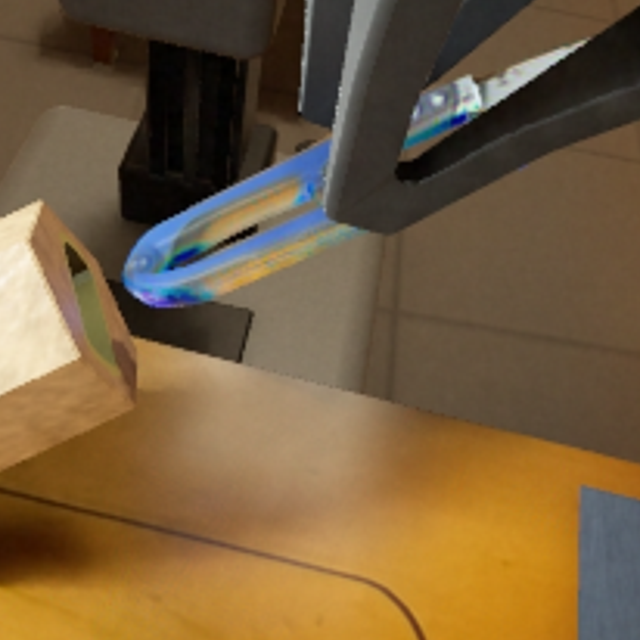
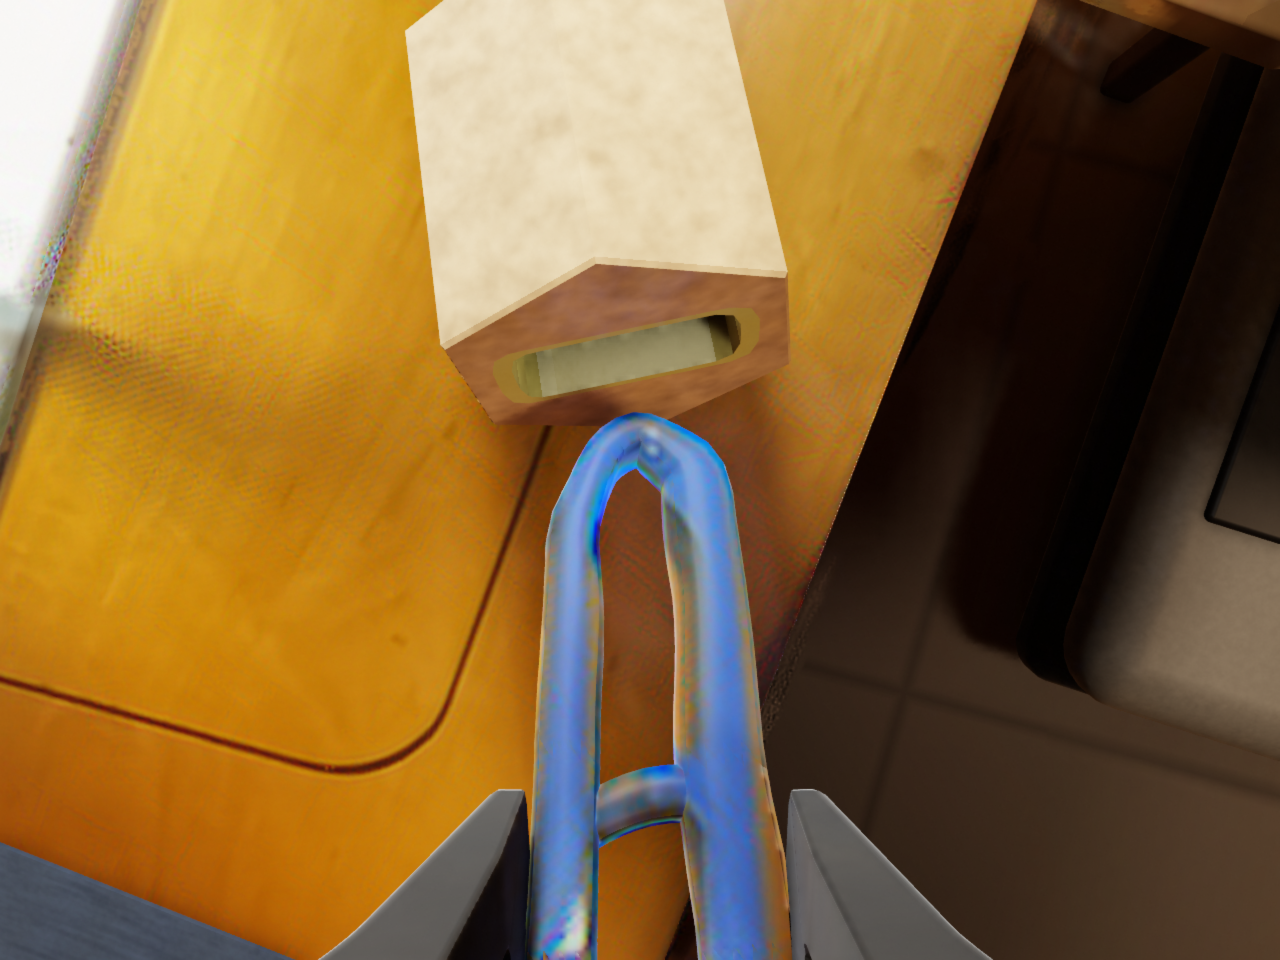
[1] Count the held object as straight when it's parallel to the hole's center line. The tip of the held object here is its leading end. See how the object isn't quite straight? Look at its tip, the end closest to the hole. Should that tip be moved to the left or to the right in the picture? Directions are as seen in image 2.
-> Left

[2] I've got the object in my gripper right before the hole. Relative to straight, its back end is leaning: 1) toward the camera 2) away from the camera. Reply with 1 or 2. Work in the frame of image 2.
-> 1

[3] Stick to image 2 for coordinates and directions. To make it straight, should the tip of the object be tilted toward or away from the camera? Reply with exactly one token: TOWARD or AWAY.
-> TOWARD

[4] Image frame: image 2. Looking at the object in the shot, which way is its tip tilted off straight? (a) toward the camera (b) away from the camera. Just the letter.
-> b

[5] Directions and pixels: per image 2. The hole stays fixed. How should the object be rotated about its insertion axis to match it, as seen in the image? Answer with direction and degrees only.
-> counterclockwise 9 degrees

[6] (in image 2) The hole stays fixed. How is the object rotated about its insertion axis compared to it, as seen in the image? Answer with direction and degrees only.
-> clockwise 9 degrees
